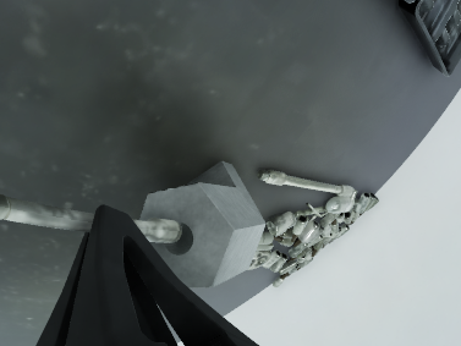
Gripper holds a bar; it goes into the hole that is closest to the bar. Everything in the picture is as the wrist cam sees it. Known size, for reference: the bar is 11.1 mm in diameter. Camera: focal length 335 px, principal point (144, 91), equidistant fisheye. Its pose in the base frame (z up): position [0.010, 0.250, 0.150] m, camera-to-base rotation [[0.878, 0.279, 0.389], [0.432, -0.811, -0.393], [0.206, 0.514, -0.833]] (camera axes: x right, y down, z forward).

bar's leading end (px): (173, 231)
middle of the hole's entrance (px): (177, 238)
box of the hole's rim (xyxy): [163, 221, 193, 255]
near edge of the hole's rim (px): (193, 236)
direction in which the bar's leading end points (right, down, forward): [0.63, 0.37, 0.69]
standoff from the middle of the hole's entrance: 5.0 mm
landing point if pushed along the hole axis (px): (178, 231)
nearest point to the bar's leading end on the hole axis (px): (172, 239)
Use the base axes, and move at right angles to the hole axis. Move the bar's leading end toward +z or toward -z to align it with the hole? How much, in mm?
+z, 2.8 mm
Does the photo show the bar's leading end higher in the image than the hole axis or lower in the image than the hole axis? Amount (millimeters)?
higher, 3.8 mm
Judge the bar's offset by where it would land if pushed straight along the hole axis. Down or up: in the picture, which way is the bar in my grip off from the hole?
up
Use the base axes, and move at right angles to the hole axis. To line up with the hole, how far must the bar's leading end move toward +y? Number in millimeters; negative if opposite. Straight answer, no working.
-2.7
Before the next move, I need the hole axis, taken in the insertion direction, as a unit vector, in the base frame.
[0.89, -0.29, -0.36]
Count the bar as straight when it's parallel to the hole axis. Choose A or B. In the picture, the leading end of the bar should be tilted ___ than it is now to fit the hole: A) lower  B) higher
B
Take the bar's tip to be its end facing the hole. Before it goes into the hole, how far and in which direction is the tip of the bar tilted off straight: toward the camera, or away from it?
3° toward the camera
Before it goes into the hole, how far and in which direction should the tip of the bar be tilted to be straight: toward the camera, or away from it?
3° away from the camera
